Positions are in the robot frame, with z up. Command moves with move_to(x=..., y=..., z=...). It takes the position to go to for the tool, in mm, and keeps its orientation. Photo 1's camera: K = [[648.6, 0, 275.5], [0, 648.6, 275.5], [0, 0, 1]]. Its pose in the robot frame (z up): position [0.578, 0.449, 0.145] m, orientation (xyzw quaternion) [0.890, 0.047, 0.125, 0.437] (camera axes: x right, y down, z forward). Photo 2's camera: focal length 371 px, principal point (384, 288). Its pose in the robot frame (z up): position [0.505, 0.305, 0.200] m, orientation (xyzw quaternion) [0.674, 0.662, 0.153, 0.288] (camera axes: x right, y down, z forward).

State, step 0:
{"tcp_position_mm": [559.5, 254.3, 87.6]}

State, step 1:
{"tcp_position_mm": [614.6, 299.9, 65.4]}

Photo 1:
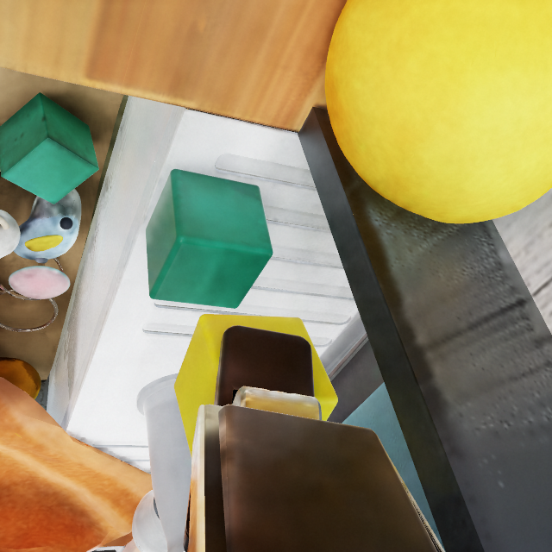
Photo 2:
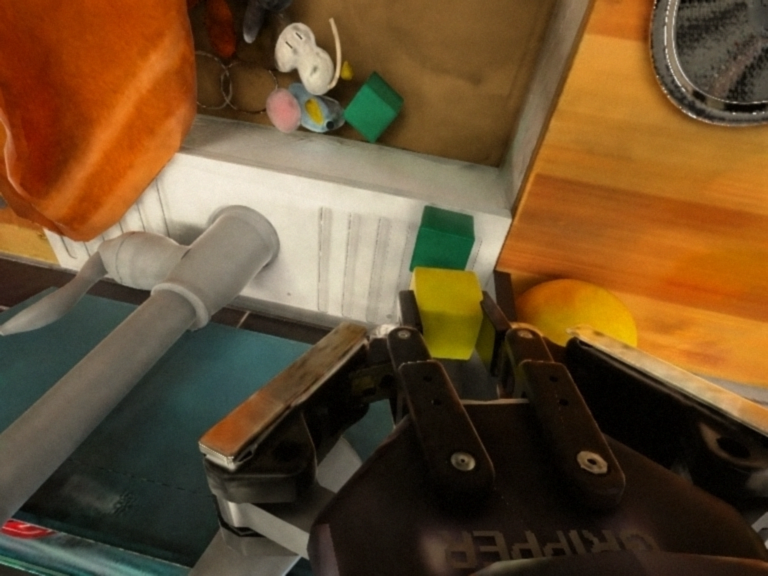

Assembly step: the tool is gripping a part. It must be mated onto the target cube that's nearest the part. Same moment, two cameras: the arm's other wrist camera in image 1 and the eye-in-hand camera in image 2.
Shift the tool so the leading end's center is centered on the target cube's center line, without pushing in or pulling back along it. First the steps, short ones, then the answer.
Now at [614.6, 299.9, 65.4]
Move by [-3.7, -0.5, 0.0]
x: 614.6 - 3.7 = 610.9
y: 299.9 - 0.5 = 299.4
z: 65.4 + 0.0 = 65.4
=> move_to(x=610.9, y=299.4, z=65.4)

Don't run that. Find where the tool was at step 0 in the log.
[559.5, 254.3, 87.6]
